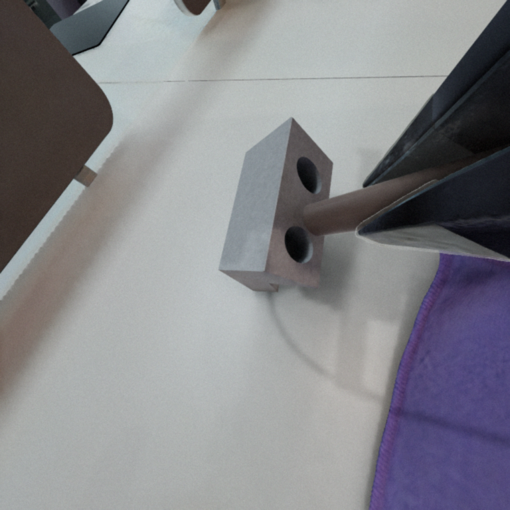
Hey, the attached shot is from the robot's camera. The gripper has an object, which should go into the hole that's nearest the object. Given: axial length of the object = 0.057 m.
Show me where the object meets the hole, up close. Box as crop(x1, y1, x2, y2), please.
crop(260, 110, 440, 290)
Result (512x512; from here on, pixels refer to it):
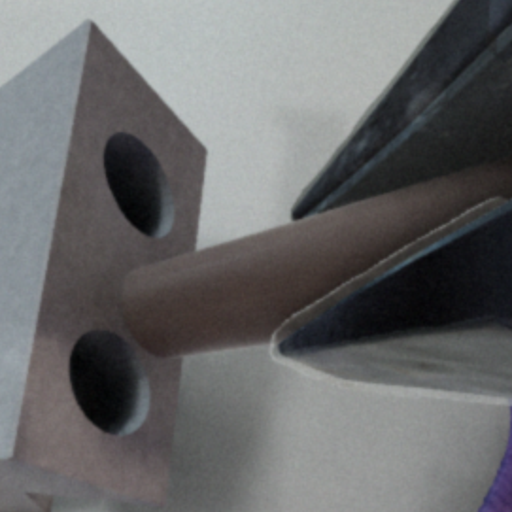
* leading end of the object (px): (152, 315)
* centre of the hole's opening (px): (112, 383)
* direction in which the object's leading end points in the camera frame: [-0.62, 0.04, 0.79]
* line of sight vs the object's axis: 57°
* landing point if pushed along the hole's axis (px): (118, 322)
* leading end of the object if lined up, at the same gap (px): (147, 379)
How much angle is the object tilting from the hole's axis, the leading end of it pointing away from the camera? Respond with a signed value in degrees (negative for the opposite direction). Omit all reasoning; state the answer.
+1
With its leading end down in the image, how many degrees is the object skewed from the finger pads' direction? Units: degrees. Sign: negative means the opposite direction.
0
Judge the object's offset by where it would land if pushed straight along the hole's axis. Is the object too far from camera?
Yes
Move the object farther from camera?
No
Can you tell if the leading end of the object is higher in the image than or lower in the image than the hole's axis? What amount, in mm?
8.9 mm higher
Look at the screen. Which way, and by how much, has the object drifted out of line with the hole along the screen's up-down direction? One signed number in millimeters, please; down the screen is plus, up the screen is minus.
-8.9 mm
